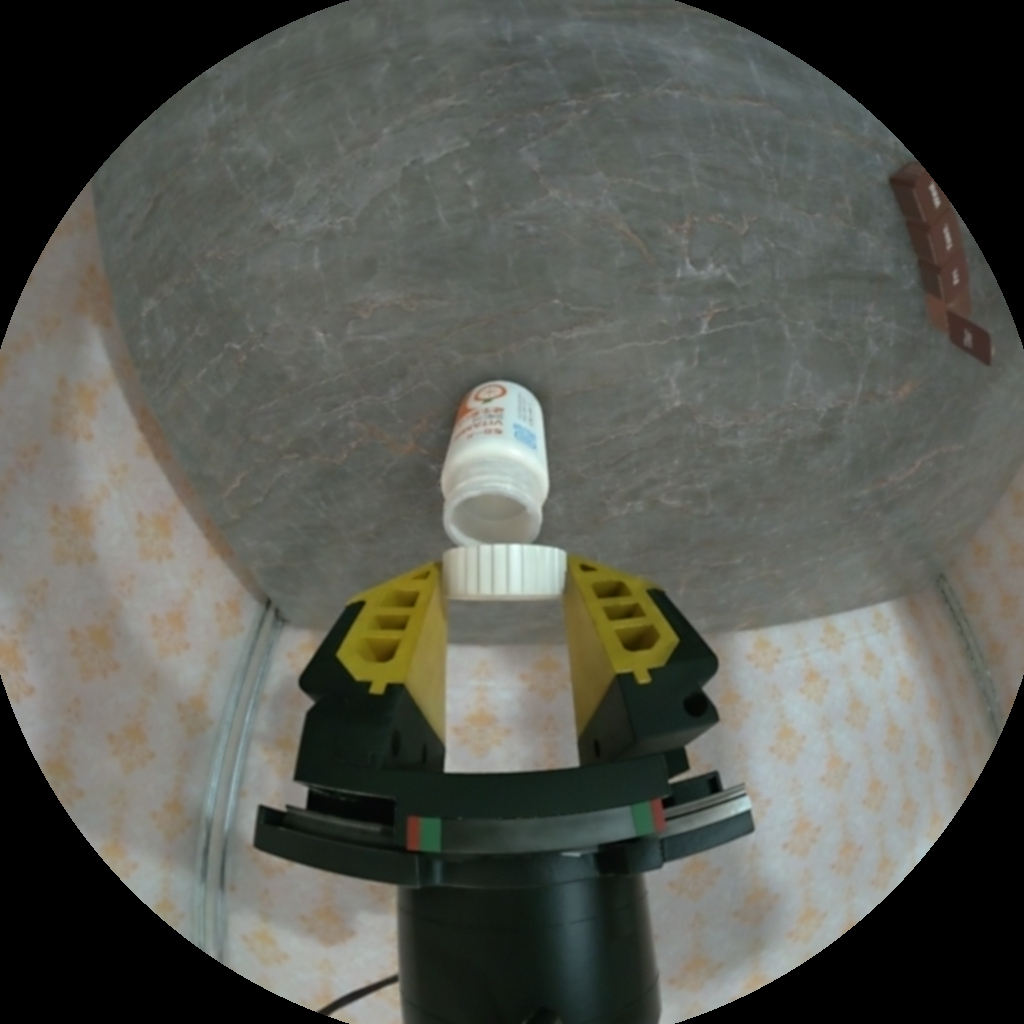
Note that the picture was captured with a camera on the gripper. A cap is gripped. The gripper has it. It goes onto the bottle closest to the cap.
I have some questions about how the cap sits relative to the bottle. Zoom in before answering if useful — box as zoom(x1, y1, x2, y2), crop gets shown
zoom(410, 440, 650, 680)
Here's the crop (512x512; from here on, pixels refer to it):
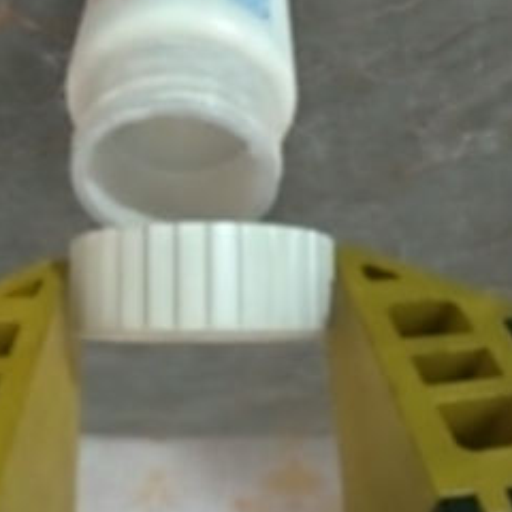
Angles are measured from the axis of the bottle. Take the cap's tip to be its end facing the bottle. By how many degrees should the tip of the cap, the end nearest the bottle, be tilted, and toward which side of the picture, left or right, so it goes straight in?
2° to the right
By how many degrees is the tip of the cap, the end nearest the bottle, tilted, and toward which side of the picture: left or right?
2° to the left
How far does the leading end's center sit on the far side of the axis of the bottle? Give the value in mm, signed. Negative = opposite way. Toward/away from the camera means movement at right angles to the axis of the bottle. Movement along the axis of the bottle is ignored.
0
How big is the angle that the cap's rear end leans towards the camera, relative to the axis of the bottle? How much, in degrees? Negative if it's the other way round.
-30
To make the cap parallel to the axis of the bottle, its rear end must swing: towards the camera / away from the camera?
Towards
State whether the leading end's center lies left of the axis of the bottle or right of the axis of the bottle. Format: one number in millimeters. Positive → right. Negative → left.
5
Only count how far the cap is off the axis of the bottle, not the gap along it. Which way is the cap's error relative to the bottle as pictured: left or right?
Right
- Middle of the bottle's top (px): (173,184)
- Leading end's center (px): (202,245)
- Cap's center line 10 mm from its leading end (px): (202,307)
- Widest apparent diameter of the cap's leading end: 260 px
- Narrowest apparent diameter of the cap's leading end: 41 px
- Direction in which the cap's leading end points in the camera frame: [-0.01, -0.96, 0.27]
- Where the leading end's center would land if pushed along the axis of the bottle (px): (203,187)
